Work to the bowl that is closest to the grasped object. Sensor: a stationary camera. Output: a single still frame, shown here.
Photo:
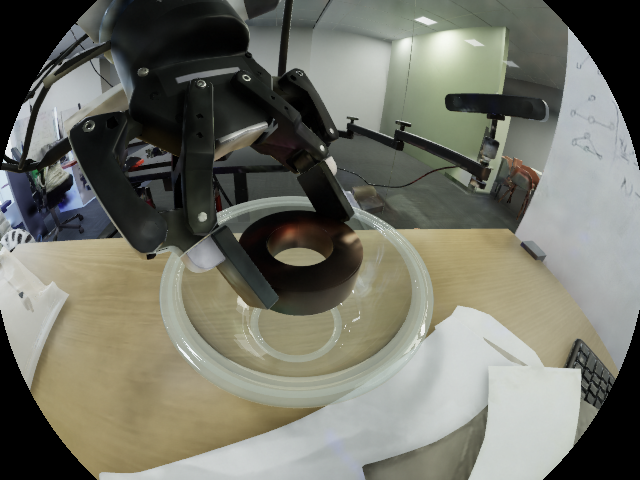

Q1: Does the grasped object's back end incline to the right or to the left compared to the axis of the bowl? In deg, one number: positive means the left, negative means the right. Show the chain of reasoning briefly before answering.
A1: Leading end at (299, 267)
10 mm back along its center line: (300, 254)
If it were straight, that would be at (300, 254)
The difference has a component of 0.1 px to the left
At about 1.85 px/mm, that's 0.1 / 1.85 = 0.1 mm
Its back end leans asin(0.1 / 10) = 1° that way, so its leading end points to the right
=> 1

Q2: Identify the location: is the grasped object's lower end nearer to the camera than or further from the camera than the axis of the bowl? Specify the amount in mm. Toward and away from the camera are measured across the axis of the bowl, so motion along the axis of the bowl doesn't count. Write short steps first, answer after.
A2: Leading end at (299, 267), bowl at (297, 255)
Gap along the axis ≈ 4.1 mm
Pushed straight in, it lands at (299, 272)
Its miss has a component of 16.9 px nearer to the camera
Scale that way ≈ 1.12 px/mm
Offset = 16.9 / 1.12 = 15.1 mm
=> 15.1 mm nearer

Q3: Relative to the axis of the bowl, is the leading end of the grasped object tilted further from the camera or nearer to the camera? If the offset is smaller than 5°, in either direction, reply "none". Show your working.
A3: Leading end at (299, 267)
10 mm back along its center line: (300, 254)
If it were straight, that would be at (300, 254)
The difference has a component of 0.3 px nearer to the camera
At about 1.2 px/mm, that's 0.3 / 1.2 = 0.2 mm
Its back end leans asin(0.2 / 10) = 1° that way, so its leading end points further from the camera
=> none

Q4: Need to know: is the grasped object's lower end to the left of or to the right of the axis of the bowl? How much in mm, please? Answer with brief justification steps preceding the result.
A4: Leading end at (299, 267), bowl at (297, 255)
Gap along the axis ≈ 4.1 mm
Pushed straight in, it lands at (299, 272)
Its miss has a component of 2.6 px to the right
Scale that way ≈ 1.65 px/mm
Offset = 2.6 / 1.65 = 1.6 mm
=> 1.6 mm right

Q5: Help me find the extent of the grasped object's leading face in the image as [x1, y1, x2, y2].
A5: [242, 233, 357, 317]

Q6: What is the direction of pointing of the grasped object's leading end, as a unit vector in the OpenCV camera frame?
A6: [-0.08, 0.79, 0.61]

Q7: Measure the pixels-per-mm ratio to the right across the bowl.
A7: 1.6

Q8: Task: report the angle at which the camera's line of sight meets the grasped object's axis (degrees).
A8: 45

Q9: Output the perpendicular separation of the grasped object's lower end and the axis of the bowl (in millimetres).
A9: 15.2
